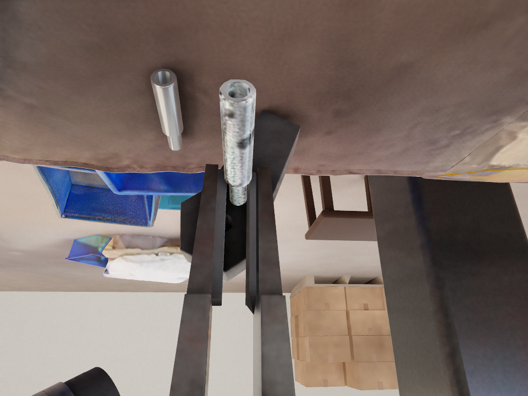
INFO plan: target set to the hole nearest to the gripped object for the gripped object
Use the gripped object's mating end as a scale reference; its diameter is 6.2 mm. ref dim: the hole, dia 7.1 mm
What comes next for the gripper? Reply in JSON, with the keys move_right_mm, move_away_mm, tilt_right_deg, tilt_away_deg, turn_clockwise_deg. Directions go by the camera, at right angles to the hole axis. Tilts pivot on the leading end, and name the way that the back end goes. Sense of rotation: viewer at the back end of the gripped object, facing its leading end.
{"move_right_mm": -6.3, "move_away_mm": -6.8, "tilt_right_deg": -2, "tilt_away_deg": -9, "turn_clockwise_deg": 0}
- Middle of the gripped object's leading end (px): [238, 199]
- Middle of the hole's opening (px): [223, 222]
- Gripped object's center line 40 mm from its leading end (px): [237, 118]
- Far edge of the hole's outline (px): [222, 213]
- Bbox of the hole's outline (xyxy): [213, 213, 232, 231]
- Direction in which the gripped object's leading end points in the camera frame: [-0.06, 0.53, 0.84]
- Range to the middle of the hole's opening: 12.5 cm
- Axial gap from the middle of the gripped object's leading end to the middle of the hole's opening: 4.4 mm
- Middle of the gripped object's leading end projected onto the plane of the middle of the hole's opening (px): [238, 203]
